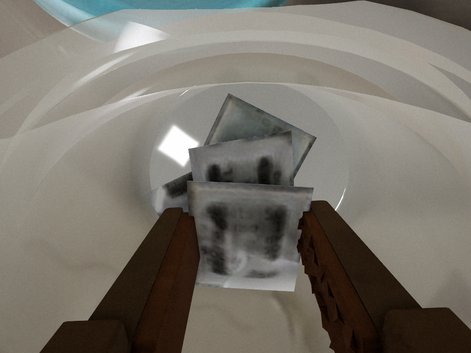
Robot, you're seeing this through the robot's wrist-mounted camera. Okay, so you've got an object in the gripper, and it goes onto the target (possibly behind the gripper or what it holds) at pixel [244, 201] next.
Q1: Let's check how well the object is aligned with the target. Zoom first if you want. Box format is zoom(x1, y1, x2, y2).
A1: zoom(160, 150, 330, 320)
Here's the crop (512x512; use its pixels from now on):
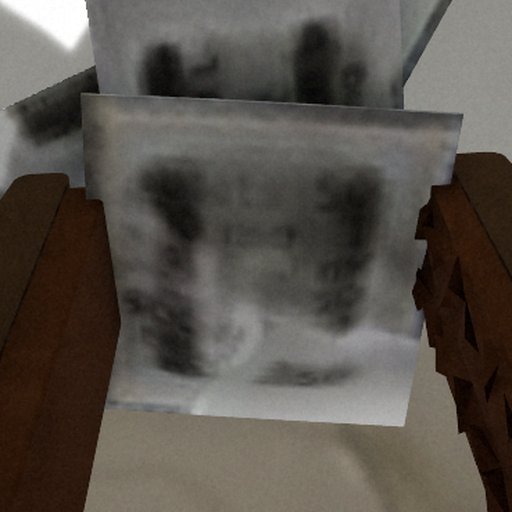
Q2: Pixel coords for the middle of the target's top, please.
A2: (253, 154)
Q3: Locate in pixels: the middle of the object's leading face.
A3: (259, 262)
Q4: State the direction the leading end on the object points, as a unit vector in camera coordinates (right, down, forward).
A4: [0.01, -0.44, 0.90]
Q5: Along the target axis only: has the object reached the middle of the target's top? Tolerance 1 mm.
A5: no
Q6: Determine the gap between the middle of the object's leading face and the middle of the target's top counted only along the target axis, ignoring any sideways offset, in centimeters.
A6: 0.7 cm
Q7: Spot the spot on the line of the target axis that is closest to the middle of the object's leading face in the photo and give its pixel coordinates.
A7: (253, 188)
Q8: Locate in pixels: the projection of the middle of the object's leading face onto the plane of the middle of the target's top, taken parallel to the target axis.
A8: (259, 222)
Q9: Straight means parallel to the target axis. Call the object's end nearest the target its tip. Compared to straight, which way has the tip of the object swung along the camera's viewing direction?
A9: Toward the camera
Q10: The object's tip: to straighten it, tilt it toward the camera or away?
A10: Away, by 8°.
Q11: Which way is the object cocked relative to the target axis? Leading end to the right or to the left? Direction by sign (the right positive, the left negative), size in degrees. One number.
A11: -1
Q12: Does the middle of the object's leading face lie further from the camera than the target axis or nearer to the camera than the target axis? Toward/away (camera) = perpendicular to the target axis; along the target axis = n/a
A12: further
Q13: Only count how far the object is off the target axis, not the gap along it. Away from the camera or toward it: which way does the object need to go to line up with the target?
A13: toward
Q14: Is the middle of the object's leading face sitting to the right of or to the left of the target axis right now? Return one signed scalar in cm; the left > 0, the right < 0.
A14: 0.0
